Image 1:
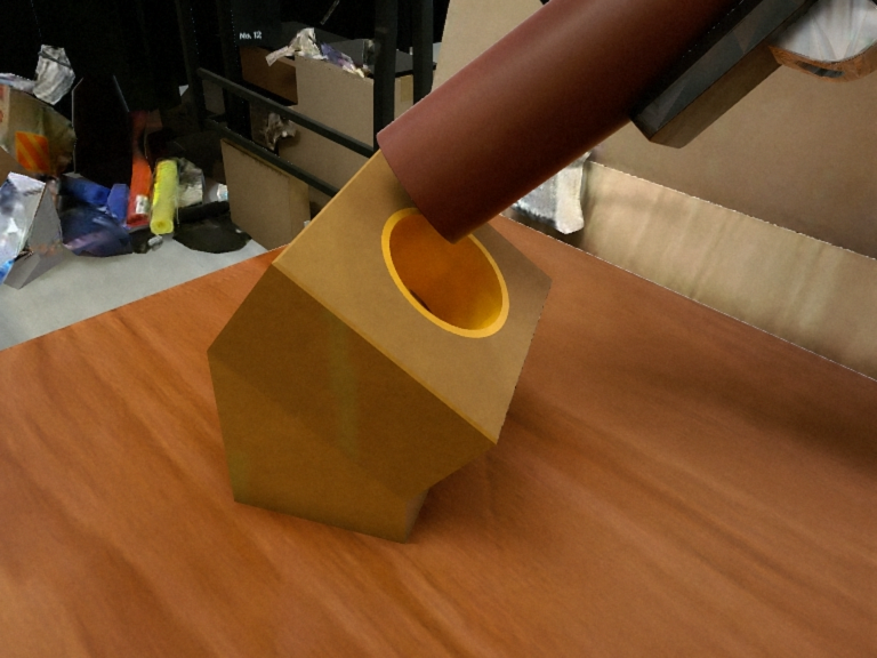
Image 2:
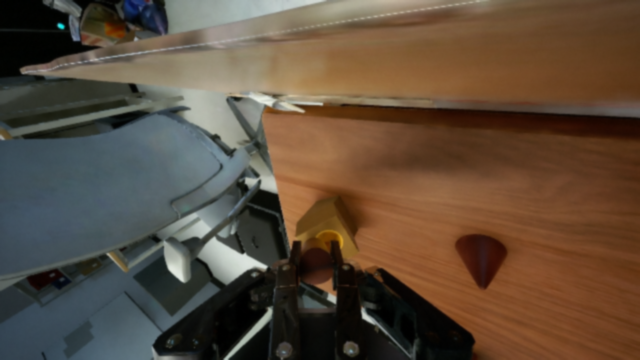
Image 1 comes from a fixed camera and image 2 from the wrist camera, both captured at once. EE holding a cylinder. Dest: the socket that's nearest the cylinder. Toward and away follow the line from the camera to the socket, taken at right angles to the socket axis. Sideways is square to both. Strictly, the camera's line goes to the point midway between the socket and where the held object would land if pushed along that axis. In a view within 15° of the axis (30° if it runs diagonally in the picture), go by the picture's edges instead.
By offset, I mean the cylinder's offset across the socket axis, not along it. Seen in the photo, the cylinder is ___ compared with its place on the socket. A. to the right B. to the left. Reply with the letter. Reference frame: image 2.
B
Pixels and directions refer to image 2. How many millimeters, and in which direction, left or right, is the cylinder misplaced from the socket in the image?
16.0 mm, left
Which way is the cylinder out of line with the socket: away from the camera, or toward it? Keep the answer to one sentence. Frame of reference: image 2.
It is out of line away from the camera.
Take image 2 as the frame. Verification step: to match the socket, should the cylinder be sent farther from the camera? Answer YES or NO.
NO
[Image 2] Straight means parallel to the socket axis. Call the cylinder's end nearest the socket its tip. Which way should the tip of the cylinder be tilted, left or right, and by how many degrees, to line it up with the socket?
Right, 3 degrees
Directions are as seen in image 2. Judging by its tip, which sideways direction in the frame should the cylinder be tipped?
Right
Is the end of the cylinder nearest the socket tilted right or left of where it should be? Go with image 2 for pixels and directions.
left
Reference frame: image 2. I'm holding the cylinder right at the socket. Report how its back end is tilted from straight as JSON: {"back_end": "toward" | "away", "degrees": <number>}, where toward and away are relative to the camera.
{"back_end": "toward", "degrees": 27}
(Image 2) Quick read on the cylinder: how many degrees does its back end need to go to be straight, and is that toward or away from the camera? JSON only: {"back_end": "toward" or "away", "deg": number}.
{"back_end": "away", "deg": 27}
